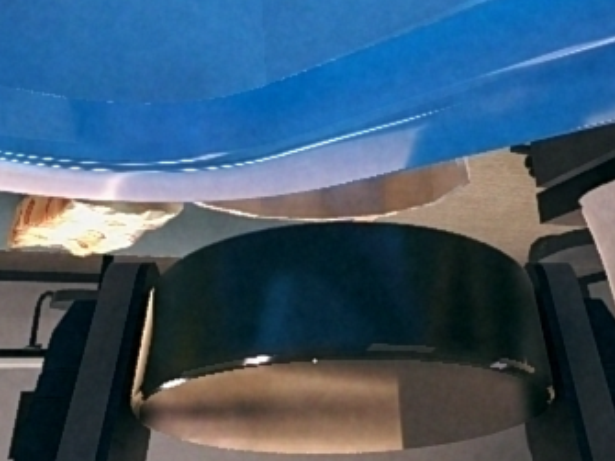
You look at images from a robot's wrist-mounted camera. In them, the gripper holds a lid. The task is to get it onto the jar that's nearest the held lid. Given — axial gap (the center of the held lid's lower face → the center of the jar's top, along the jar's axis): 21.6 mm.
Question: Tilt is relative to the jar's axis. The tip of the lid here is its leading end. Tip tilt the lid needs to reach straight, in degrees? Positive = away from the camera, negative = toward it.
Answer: -14°
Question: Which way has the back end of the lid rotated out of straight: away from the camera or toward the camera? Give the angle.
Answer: Toward the camera, 14°
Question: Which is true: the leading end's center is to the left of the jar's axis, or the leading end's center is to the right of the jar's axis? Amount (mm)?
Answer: Right, 4.6 mm
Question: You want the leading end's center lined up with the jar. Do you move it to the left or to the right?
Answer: Left
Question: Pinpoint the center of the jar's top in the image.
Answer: (318, 184)
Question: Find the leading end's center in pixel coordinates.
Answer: (343, 304)
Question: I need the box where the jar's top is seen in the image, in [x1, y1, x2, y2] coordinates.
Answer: [162, 128, 470, 220]
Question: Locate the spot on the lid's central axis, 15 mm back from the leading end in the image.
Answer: (344, 399)
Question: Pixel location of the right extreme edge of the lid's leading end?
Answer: (526, 301)
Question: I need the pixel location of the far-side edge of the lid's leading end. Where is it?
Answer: (340, 359)
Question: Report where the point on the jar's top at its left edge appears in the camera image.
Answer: (164, 185)
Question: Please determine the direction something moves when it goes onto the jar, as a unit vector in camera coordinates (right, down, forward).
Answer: [-0.02, -0.90, 0.44]
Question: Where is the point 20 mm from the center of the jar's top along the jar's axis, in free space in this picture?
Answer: (316, 295)
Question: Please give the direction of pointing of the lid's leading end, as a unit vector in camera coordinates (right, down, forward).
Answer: [-0.03, -0.77, 0.64]
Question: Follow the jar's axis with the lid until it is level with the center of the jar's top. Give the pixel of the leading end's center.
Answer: (342, 183)
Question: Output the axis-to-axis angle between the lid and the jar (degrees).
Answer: 14°
